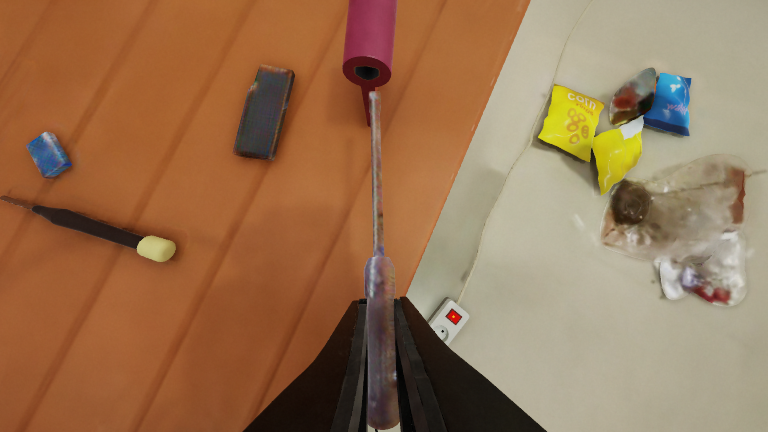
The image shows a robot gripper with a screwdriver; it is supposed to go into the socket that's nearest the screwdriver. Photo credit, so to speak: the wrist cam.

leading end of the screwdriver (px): (374, 92)
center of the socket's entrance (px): (366, 73)
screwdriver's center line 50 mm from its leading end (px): (377, 199)
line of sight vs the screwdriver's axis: 50.5°
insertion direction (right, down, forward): [0.08, -0.99, 0.09]
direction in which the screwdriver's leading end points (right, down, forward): [-0.03, -0.97, 0.24]
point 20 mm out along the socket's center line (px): (362, 117)
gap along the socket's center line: 6.8 mm
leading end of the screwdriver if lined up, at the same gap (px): (365, 88)
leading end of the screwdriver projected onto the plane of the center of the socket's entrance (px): (375, 78)
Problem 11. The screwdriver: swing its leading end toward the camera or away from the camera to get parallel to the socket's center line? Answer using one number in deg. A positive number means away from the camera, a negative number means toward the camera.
-9.6
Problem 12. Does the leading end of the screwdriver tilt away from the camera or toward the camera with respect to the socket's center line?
away
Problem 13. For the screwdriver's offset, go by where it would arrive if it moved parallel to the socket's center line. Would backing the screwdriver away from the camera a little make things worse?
Yes
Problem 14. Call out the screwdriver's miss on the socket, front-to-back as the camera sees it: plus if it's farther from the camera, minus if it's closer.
+2.5 mm
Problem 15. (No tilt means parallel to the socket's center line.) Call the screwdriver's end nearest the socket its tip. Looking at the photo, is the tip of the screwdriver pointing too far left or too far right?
It's pointing too far left.
